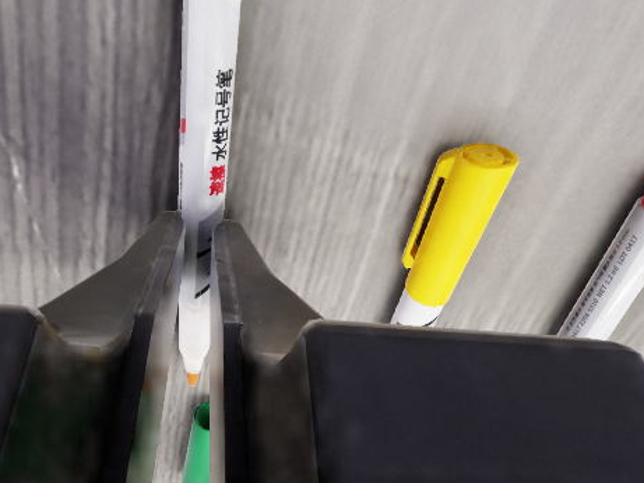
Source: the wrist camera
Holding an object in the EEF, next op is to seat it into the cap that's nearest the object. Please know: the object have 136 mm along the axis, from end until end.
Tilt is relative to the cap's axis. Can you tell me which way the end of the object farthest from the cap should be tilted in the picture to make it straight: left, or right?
Right
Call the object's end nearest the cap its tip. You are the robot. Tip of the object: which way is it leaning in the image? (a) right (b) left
a
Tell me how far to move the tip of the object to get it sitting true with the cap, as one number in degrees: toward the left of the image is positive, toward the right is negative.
4°
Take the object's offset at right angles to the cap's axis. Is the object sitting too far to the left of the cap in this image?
Yes
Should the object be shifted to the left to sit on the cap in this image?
No
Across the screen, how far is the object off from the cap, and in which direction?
7.2 mm to the left
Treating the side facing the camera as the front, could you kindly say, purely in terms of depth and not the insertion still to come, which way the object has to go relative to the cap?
Toward the back
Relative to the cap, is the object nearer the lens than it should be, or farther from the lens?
Nearer
